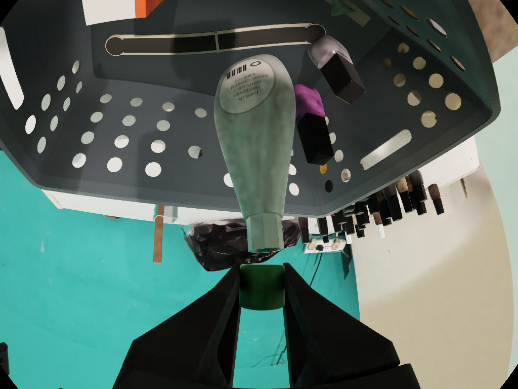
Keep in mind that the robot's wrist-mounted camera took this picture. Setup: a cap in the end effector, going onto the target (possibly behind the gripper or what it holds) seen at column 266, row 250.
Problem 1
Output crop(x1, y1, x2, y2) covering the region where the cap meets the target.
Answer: crop(200, 230, 300, 330)
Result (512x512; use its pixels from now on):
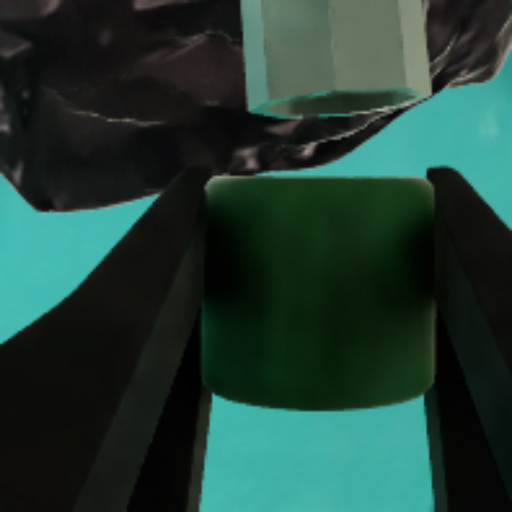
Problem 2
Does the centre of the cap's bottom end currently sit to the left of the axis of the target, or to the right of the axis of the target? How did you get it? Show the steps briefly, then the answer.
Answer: Leading end at (319, 176), target at (339, 104)
Gap along the axis ≈ 6.8 mm
Pushed straight on, it lands at (314, 110)
Its miss has a component of 26.1 px to the left
Scale that way ≈ 10.09 px/mm
Offset = 26.1 / 10.09 = 2.6 mm
=> Left
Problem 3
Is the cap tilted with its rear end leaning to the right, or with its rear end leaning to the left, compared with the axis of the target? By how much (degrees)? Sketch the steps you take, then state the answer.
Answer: Leading end at (319, 176)
20 mm back along its center line: (317, 373)
If it were straight, that would be at (335, 374)
The difference has a component of 18.2 px to the left
At about 10.27 px/mm, that's 18.2 / 10.27 = 1.8 mm
Its rear end leans asin(1.8 / 20) = 5° that way, so its leading end points to the right
=> Left, 5°
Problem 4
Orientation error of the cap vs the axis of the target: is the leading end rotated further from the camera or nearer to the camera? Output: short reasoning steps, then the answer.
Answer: If it were straight, the cap would be seen about 86° from end-on
It's seen about 90° from end-on
Its rear end leans 90 - 86 = 4° further from the camera, so its leading end points nearer to the camera
=> Nearer
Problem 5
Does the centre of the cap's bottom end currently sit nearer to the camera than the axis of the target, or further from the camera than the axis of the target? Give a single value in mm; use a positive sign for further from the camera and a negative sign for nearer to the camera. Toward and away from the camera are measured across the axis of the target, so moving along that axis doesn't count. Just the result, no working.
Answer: 2.5
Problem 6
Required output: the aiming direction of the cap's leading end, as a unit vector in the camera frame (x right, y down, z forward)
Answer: [0.01, -0.95, 0.33]
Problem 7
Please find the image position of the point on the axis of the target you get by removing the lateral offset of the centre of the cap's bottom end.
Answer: (345, 172)
